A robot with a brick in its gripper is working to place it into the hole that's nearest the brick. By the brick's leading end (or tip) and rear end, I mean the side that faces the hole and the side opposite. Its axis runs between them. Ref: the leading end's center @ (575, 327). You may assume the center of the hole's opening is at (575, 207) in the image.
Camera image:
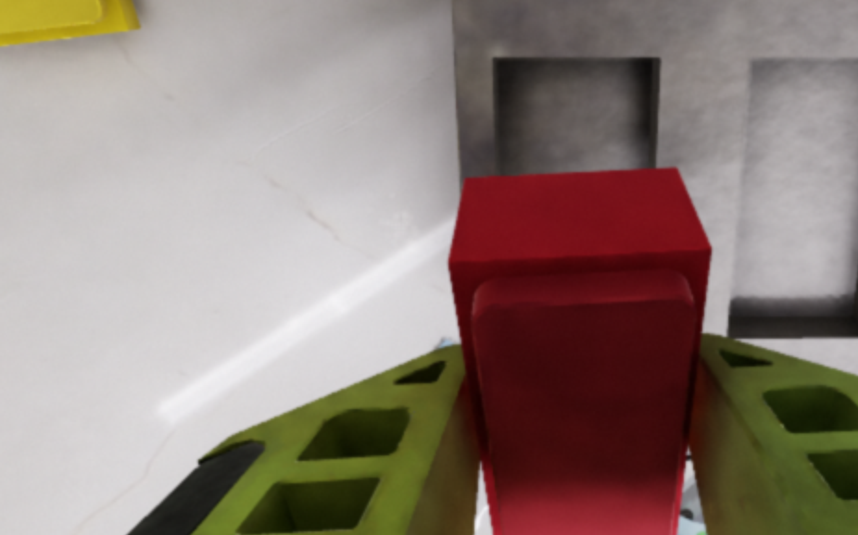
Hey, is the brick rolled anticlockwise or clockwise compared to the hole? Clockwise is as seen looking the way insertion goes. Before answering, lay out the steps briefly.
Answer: Across its leading end, its midline runs from (484, 332) to (665, 322)
Matched to the hole, that would run from (484, 329) to (665, 325)
So it's rolled about 2° anticlockwise
Answer: Anticlockwise
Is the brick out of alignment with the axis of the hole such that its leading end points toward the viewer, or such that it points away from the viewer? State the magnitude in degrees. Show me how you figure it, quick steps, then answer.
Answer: If it were straight, the brick would be seen about 31° from end-on
It's seen about 46° from end-on
Its rear end leans 46 - 31 = 15° away from the viewer, so its leading end points toward the viewer
Answer: 15° toward
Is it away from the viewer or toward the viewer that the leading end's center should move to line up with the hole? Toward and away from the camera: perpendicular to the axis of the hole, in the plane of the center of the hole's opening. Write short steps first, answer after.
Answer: Leading end at (575, 327), hole at (575, 207)
Gap along the axis ≈ 34.3 mm
Pushed straight in, it lands at (570, 247)
Its miss has a component of 39.4 px away from the viewer
Scale that way ≈ 4.04 px/mm
Offset = 39.4 / 4.04 = 9.8 mm
Answer: Toward
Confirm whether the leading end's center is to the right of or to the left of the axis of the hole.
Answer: Left
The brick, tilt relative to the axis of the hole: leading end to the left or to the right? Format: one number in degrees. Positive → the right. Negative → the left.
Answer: 0
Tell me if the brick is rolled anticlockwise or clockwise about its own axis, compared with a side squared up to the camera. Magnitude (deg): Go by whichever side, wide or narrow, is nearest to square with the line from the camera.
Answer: 2° clockwise
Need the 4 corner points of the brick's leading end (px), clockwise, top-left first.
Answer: (463, 177), (678, 166), (656, 436), (500, 446)
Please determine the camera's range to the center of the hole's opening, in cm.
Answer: 13.2 cm
